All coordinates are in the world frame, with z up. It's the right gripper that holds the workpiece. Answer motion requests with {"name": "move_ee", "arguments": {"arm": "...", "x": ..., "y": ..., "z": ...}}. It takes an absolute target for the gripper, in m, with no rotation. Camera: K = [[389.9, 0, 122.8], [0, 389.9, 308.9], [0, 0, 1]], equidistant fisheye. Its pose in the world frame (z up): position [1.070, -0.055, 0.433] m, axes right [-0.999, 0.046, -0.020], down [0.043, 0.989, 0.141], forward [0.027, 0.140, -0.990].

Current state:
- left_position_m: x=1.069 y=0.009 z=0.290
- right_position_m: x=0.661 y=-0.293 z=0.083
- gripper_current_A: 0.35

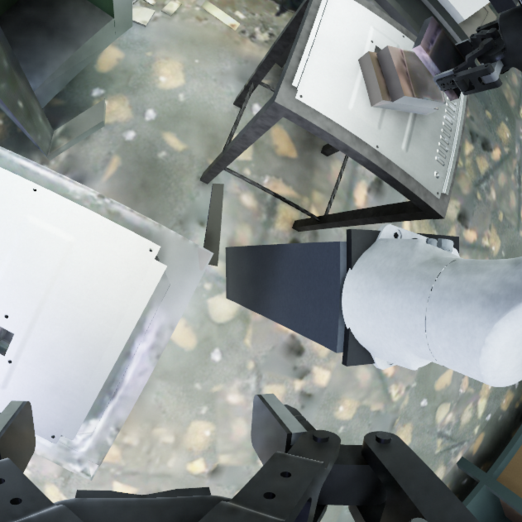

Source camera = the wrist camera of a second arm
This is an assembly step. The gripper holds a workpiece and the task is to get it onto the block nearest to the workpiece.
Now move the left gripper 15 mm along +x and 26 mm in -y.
{"name": "move_ee", "arguments": {"arm": "left", "x": 1.084, "y": -0.017, "z": 0.290}}
